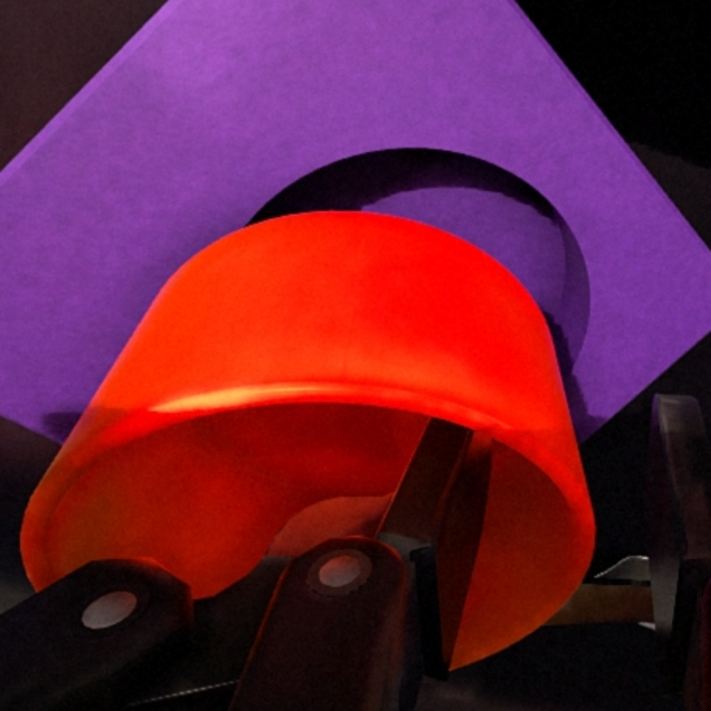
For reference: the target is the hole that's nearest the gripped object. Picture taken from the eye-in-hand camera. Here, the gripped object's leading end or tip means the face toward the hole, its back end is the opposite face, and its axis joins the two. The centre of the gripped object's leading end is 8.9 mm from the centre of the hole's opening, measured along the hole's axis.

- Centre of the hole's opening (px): (417, 327)
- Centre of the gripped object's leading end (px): (364, 367)
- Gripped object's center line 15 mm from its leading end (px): (354, 444)
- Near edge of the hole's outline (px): (392, 148)
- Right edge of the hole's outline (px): (590, 300)
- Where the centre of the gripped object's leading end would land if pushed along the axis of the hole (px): (362, 337)

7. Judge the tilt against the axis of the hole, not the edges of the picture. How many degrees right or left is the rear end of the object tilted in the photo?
9.5° left.

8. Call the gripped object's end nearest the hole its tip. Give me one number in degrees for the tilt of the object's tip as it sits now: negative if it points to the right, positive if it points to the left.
-9.5°

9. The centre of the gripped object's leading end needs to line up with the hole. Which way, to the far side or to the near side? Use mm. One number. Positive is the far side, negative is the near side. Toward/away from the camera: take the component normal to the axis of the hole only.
0

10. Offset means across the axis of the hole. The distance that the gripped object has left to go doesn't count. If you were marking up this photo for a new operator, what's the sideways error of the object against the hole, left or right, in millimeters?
Left, 9 mm

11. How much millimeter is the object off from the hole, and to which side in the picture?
9 mm to the left

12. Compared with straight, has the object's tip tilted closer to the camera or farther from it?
Closer to the camera.
